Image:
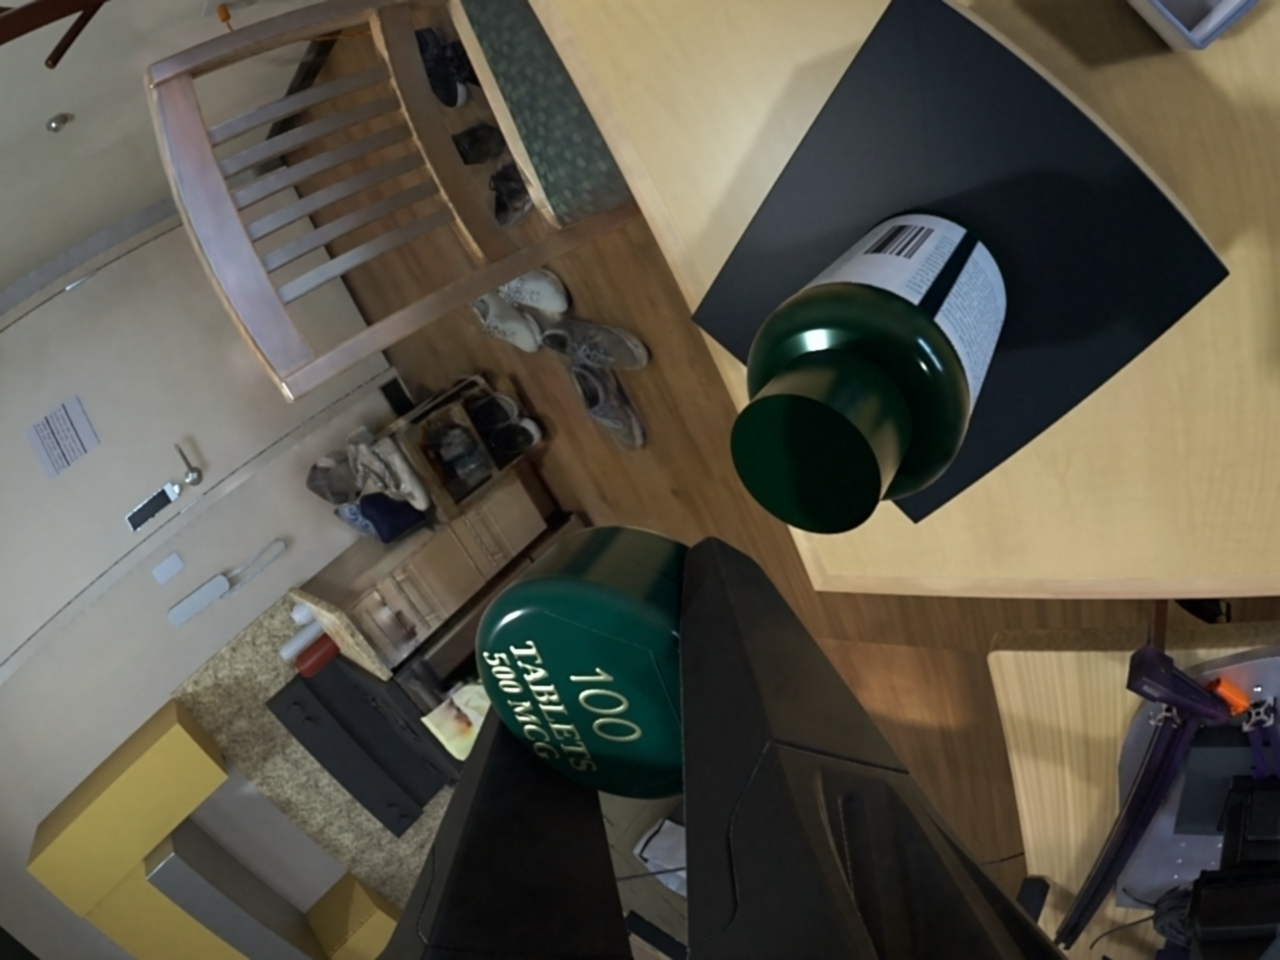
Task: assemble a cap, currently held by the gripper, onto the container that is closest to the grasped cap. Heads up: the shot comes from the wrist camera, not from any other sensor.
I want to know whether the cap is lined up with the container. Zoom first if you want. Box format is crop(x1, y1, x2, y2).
crop(470, 220, 1090, 840)
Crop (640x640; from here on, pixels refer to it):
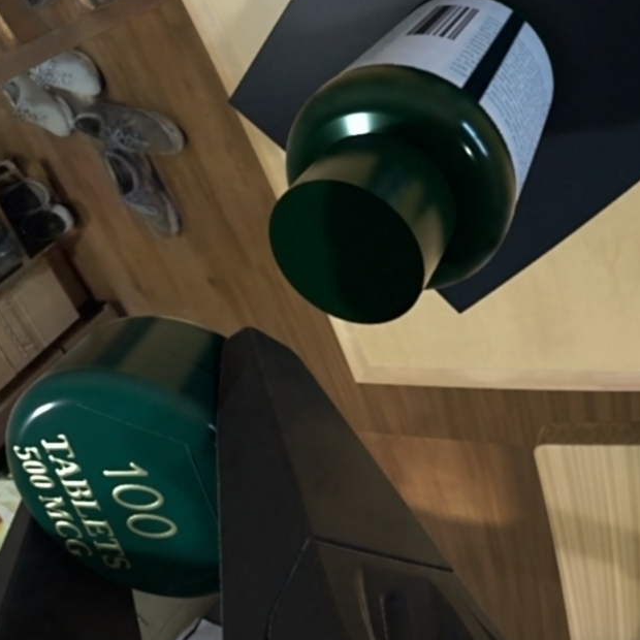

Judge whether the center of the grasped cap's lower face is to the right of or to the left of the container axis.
left

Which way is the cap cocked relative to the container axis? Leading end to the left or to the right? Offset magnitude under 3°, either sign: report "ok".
left

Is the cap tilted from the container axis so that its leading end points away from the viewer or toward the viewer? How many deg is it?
away, 21°

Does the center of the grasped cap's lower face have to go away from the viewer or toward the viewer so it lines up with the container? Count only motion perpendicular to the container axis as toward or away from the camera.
toward

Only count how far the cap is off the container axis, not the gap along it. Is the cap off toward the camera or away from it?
away

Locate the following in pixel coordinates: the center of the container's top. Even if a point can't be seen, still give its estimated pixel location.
(343, 256)

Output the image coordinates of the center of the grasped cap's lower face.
(176, 429)

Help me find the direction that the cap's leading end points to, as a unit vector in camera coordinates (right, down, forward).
[0.38, -0.38, 0.84]

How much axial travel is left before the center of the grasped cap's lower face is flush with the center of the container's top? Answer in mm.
42.3 mm

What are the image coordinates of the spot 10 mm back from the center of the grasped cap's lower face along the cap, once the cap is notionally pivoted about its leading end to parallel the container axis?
(136, 476)

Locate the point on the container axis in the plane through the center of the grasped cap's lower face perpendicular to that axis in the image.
(214, 422)

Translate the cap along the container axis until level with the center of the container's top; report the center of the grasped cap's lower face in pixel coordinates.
(306, 272)
